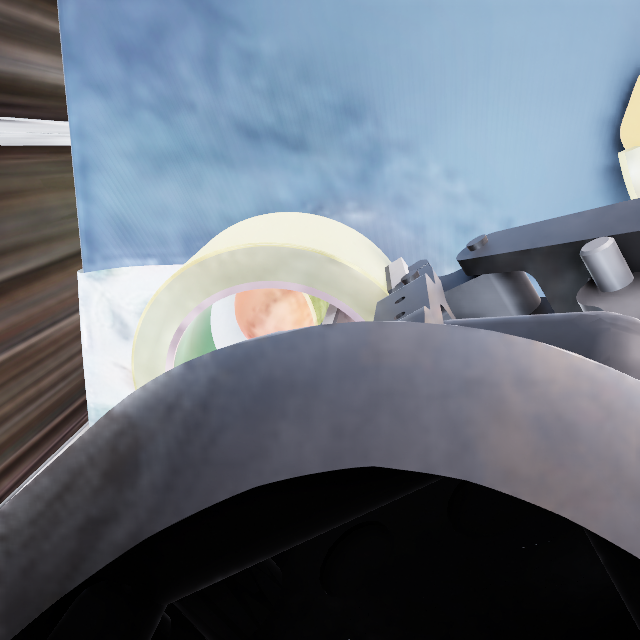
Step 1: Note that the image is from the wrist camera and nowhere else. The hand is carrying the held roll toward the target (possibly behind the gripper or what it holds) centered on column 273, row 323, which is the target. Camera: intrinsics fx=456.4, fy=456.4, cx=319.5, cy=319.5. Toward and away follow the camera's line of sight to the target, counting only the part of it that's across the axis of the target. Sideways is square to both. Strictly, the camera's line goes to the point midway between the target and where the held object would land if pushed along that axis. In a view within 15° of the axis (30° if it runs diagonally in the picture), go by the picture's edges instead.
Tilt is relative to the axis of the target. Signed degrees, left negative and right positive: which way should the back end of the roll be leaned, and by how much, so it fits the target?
-4°

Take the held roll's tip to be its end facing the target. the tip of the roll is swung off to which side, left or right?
left

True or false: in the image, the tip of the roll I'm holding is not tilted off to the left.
False

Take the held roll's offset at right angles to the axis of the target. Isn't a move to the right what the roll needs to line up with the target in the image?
No

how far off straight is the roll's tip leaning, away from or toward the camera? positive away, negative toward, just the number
-2°

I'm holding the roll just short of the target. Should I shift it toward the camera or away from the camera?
I should shift it away from the camera.

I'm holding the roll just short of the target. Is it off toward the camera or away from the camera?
It's off toward the camera.

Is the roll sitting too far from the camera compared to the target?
No
